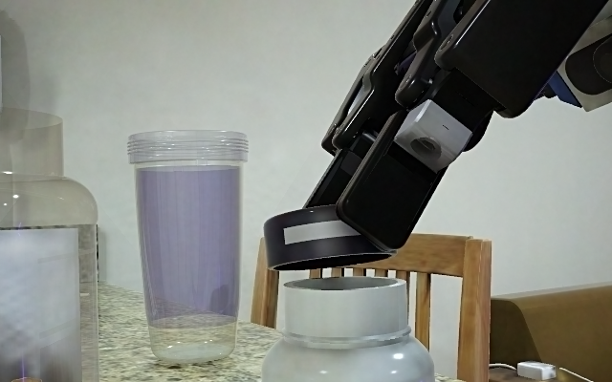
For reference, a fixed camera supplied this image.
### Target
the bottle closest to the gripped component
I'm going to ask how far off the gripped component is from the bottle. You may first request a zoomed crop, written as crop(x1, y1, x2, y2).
crop(190, 110, 460, 380)
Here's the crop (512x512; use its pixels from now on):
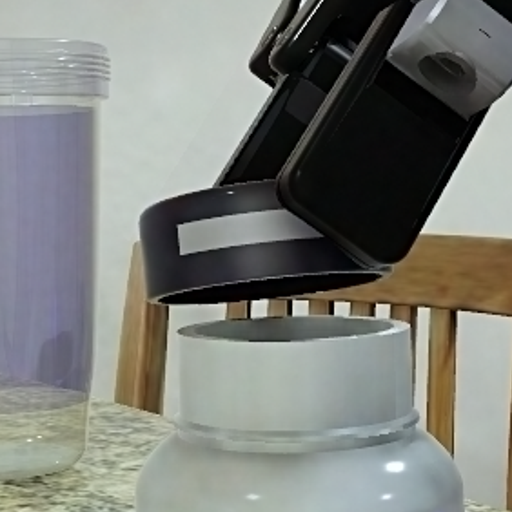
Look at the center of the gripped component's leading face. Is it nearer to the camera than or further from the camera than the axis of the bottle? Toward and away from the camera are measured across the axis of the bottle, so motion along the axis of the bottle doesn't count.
further
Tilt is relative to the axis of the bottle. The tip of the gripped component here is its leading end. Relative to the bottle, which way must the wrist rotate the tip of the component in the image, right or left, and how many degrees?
Left, 5 degrees
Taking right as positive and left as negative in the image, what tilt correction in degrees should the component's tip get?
-5°
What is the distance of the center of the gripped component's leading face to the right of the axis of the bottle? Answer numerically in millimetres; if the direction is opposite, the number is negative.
-3
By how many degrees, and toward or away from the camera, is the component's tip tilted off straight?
10 degrees, toward the camera.
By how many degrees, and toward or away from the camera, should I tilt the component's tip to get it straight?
10 degrees, away from the camera.
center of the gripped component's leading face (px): (269, 289)
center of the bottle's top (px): (293, 327)
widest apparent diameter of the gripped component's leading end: 248 px
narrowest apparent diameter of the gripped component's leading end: 22 px
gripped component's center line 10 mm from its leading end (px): (262, 227)
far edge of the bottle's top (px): (291, 315)
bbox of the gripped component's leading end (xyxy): [146, 270, 393, 305]
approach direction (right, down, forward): [0.03, 1.00, -0.02]
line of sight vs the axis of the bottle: 84 degrees
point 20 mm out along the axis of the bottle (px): (289, 197)
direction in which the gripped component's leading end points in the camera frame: [0.11, 0.98, -0.19]
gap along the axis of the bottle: 5 mm
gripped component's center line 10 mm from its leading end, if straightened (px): (268, 227)
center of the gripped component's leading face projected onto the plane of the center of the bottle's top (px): (270, 322)
